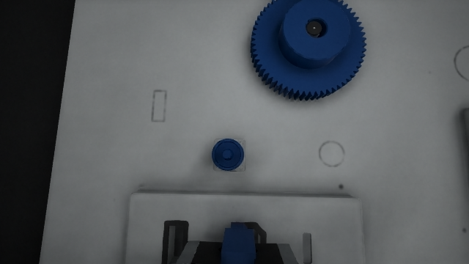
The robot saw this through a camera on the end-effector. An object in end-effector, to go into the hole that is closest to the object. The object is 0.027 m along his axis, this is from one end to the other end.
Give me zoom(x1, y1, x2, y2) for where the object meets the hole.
zoom(190, 164, 290, 264)
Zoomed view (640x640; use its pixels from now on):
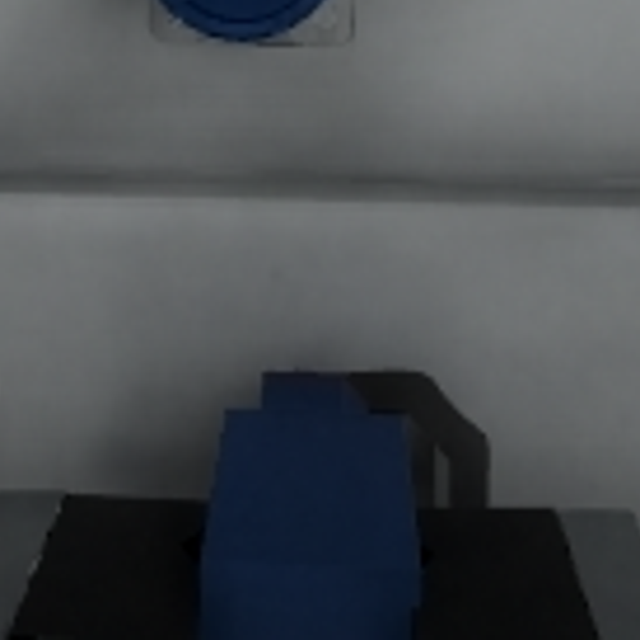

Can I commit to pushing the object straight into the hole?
No. Tilt the object's rear end 7° towards the camera, pivoting on its leading end. Shift the object 5 mm right and 5 mm away from the camera. Then slide it straight in.
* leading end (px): (313, 484)
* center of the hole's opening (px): (385, 538)
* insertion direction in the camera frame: [0.02, 0.13, 0.99]
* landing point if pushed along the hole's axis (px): (313, 477)
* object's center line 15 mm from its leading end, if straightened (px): (313, 586)
